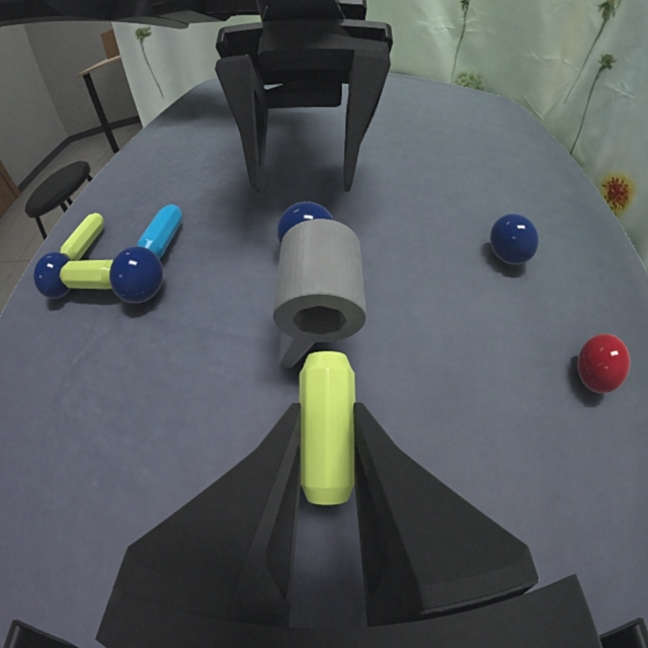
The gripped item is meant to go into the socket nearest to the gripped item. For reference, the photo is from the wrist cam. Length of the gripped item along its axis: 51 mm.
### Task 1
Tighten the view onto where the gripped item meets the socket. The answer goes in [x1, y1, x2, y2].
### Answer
[150, 260, 480, 590]
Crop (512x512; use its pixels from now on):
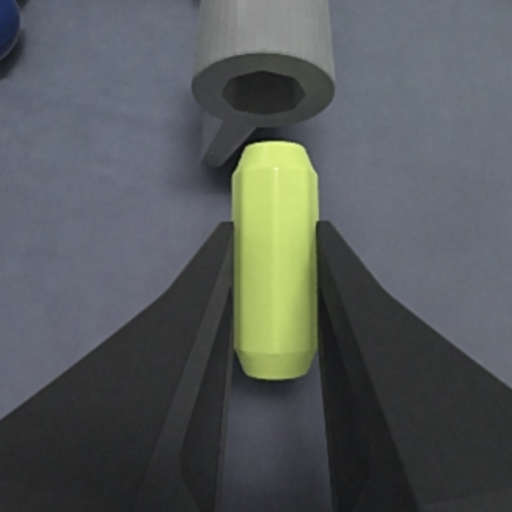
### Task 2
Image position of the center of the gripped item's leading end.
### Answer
(274, 148)
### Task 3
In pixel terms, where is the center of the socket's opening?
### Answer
(263, 94)
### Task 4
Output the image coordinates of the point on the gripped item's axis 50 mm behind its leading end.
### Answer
(276, 367)
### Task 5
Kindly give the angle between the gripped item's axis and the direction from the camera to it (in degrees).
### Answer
76.9°
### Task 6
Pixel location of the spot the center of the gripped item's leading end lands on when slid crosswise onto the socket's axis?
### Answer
(262, 140)
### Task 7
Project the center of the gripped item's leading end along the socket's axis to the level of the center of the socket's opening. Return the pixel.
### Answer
(274, 102)
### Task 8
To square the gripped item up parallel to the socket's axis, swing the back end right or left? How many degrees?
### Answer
Left, 0.5°
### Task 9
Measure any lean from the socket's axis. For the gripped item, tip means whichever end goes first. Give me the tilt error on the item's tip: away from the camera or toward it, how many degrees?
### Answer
Toward the camera, 11.9°
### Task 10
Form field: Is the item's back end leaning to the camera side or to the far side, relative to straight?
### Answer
The back end leans 11.9° to the far side.
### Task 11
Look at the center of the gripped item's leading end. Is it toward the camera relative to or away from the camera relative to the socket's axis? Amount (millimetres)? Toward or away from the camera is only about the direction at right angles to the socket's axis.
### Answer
Away, 3.8 mm
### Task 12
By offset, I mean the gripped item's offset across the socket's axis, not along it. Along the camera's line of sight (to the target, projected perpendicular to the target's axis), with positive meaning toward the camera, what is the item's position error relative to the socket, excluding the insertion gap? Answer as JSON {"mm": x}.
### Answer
{"mm": -3.8}
